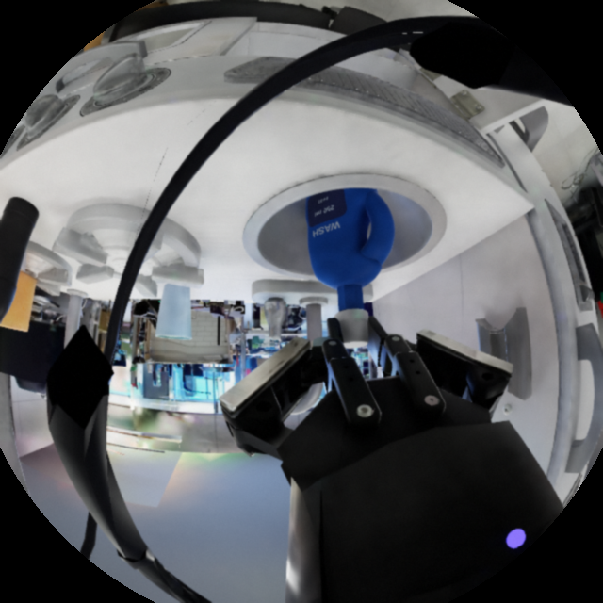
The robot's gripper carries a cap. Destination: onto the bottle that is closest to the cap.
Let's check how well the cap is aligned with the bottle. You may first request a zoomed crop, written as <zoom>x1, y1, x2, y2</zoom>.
<zoom>310, 260, 410, 360</zoom>
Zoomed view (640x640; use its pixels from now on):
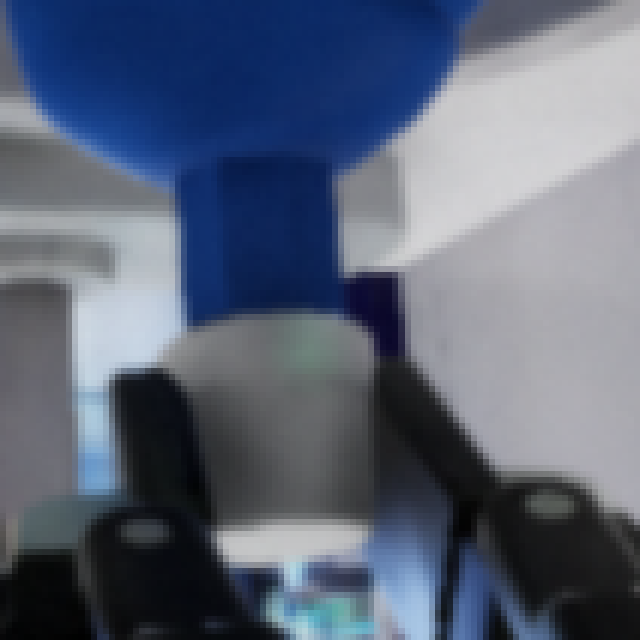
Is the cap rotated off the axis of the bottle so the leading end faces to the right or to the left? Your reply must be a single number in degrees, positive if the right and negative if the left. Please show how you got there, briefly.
Leading end at [264, 352]
20 mm back along its center line: [278, 520]
If it were straight, that would be at [276, 524]
The difference has a component of 2.3 px to the right
At about 8.85 px/mm, that's 2.3 / 8.85 = 0.3 mm
Its back end leans asin(0.3 / 20) = 1° that way, so its leading end points to the left
Answer: -1
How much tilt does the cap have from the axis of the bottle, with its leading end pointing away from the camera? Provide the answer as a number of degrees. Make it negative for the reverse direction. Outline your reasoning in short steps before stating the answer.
If it were straight, the cap would be seen about 80° from end-on
It's seen about 70° from end-on
Its back end leans 80 - 70 = 10° nearer to the camera, so its leading end points further from the camera
Answer: +10
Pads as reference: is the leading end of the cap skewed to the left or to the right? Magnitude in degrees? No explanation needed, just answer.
1 deg right
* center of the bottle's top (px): [266, 327]
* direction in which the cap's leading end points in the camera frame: [-0.01, -0.92, 0.40]
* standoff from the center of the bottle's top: 3.3 mm
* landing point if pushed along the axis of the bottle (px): [262, 324]
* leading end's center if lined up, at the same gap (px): [268, 355]
